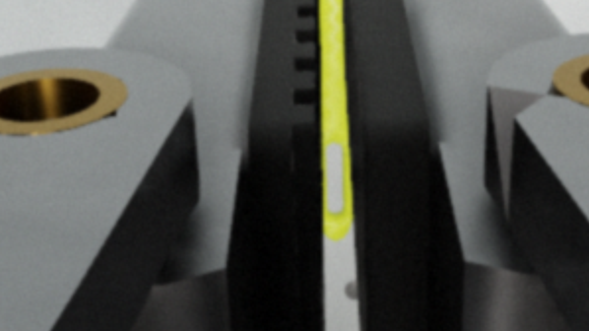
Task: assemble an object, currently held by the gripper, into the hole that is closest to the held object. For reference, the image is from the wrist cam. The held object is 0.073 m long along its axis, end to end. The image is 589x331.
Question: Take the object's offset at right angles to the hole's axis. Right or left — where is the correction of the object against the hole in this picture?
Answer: Right
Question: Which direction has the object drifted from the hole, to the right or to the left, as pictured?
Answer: It has drifted to the left.
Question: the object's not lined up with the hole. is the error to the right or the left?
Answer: to the left
